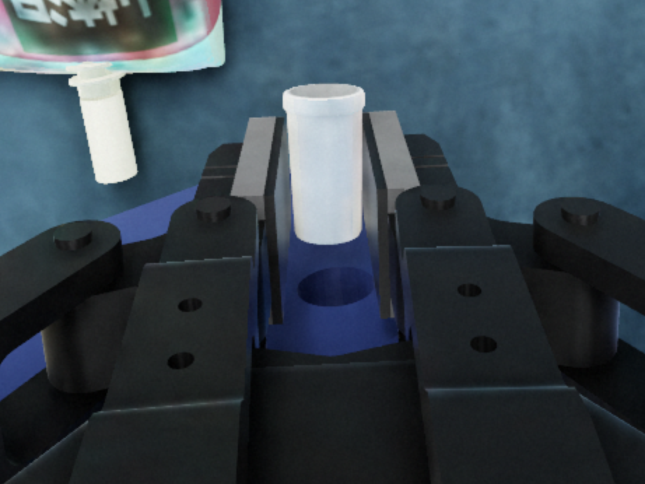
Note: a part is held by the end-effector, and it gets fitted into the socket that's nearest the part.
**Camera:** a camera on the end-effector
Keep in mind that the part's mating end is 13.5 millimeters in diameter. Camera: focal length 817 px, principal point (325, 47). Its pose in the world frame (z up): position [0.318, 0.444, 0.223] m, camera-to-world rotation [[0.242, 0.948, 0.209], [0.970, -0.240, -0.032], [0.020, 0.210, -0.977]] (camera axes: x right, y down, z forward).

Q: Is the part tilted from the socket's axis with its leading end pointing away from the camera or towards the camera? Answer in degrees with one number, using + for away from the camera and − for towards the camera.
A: -3.6
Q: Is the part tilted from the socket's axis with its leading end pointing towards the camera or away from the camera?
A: Towards
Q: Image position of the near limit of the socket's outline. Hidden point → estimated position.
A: (338, 306)
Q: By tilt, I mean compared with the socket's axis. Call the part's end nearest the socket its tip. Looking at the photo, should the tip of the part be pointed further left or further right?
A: It should be pointed further right.
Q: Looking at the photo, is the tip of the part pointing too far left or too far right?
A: It's pointing too far left.
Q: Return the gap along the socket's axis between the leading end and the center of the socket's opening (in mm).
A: 12.0
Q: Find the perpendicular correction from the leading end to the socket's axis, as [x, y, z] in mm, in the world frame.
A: [0.0, 0.3, -1.8]
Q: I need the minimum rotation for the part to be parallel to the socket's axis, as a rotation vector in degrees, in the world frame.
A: [1, 4, 4]
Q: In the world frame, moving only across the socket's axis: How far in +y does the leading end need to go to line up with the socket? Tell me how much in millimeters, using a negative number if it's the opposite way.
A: 0.3
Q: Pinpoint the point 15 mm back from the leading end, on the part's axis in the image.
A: (325, 156)
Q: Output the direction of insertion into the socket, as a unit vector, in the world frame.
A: [0.99, -0.14, 0.00]
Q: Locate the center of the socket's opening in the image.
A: (336, 285)
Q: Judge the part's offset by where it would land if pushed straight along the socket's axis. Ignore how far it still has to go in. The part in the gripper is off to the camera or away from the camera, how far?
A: To the camera, 1.8 mm.
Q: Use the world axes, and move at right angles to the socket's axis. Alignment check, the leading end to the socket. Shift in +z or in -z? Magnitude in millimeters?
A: 1.8 mm -z
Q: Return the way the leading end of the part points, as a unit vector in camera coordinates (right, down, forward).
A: [0.03, 0.99, 0.15]
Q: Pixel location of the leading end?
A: (328, 233)
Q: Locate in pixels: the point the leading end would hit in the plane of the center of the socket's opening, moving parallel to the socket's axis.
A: (334, 290)
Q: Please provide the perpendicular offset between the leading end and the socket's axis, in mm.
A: 1.8
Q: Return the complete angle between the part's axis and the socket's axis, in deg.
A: 5.6
